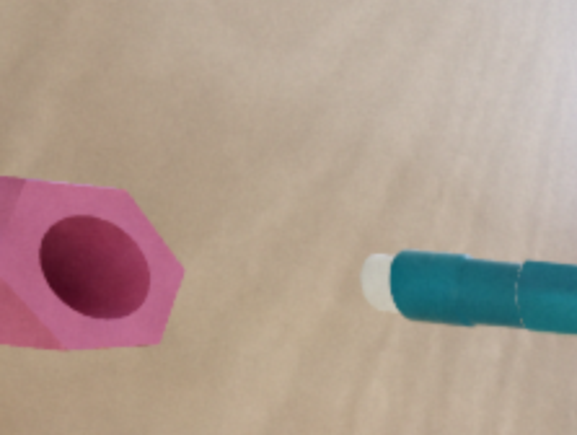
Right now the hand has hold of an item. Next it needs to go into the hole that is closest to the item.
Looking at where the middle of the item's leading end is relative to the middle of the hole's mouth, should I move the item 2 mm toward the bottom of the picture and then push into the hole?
Not yet. Swing the item's back end 8 degrees toward the viewer, pivoting on its leading end. Then make that move, and guide it straight in.
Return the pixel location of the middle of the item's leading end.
(375, 282)
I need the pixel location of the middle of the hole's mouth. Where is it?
(98, 268)
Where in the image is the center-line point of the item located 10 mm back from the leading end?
(466, 291)
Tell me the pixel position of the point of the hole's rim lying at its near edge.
(39, 263)
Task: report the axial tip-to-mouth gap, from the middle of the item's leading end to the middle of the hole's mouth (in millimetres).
34
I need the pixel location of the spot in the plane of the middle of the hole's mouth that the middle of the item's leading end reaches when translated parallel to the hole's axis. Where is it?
(93, 254)
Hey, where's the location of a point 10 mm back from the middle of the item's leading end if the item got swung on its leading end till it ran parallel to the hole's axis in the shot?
(459, 290)
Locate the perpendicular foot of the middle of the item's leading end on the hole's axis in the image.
(378, 296)
